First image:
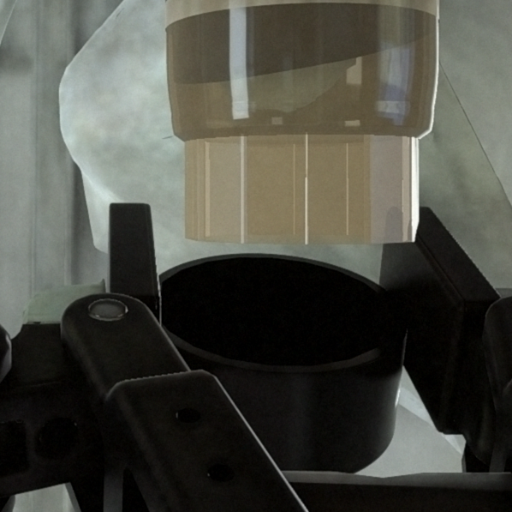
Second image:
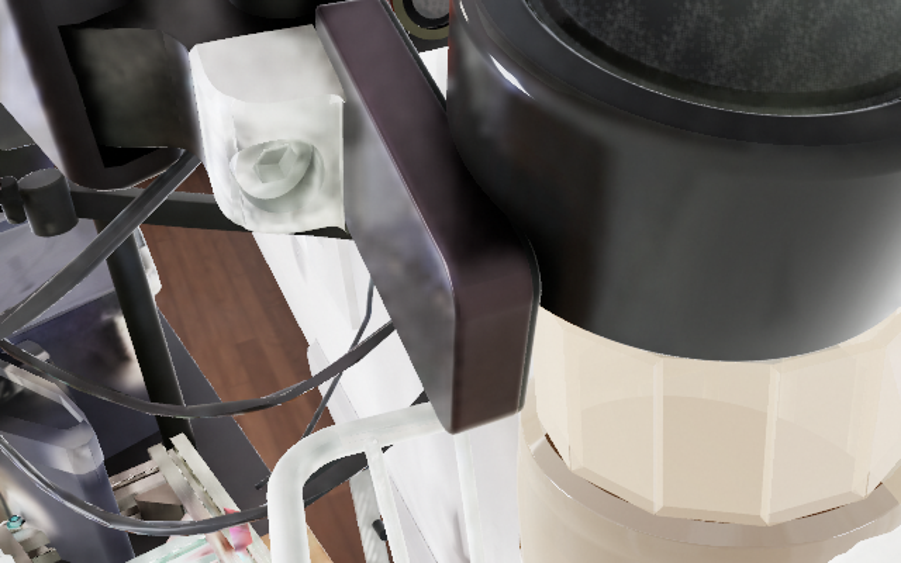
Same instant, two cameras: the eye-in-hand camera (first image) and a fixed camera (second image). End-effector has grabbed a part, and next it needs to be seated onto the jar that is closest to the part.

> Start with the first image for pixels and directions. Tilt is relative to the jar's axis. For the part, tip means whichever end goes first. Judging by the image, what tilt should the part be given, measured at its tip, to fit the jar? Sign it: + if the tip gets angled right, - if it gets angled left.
-3.4°
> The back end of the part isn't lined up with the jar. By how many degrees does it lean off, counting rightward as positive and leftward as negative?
-3.4°
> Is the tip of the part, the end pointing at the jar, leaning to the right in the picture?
Yes
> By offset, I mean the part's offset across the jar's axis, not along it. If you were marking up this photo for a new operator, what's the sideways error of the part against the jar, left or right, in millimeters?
Left, 5 mm
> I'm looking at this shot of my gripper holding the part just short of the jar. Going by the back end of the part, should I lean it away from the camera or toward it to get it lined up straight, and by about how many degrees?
Toward the camera, 19.6°
